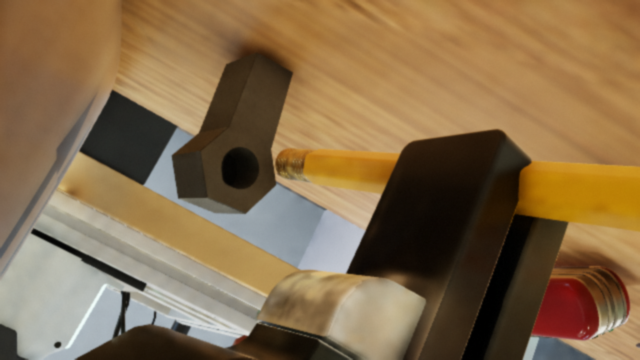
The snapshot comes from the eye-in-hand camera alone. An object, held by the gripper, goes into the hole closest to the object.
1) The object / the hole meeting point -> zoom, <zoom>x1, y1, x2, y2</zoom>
<zoom>160, 40, 380, 260</zoom>
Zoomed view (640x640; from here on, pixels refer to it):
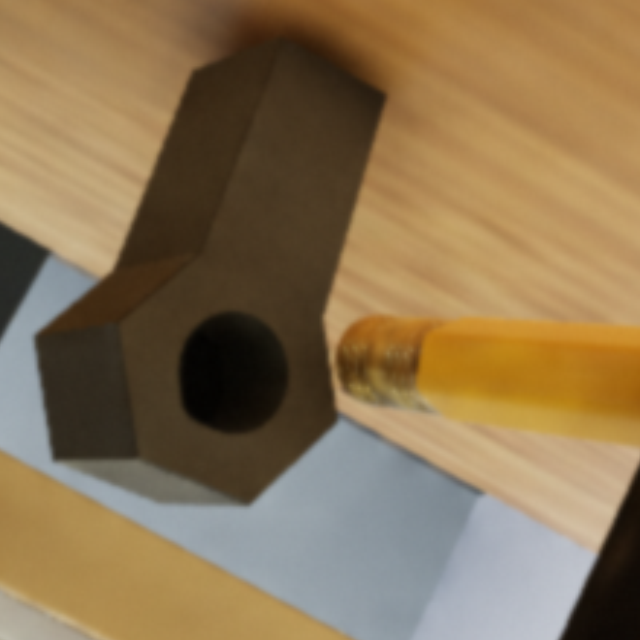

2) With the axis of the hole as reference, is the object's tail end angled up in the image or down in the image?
down

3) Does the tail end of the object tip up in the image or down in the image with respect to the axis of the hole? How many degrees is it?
down, 5°

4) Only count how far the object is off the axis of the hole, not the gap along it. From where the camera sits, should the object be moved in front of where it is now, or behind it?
in front

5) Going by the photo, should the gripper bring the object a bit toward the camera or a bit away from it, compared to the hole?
A bit toward the camera, 5 mm.

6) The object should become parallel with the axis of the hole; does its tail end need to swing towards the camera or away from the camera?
away

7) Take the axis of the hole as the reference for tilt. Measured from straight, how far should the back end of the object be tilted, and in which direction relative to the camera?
4°, away from the camera

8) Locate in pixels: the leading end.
[373, 361]

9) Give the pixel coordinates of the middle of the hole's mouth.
[232, 374]

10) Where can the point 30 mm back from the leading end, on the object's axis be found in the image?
[584, 382]

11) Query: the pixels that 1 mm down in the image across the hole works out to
11.8

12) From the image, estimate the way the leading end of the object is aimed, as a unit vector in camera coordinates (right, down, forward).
[-0.51, -0.07, 0.86]

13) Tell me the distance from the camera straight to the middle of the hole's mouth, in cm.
16.9 cm

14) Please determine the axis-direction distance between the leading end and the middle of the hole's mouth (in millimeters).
15 mm

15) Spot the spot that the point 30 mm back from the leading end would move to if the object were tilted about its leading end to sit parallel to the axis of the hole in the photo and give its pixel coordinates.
[605, 338]

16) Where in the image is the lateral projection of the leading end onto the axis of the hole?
[319, 365]

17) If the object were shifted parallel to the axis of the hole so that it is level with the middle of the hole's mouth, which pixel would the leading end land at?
[284, 370]

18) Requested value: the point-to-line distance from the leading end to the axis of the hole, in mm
5 mm
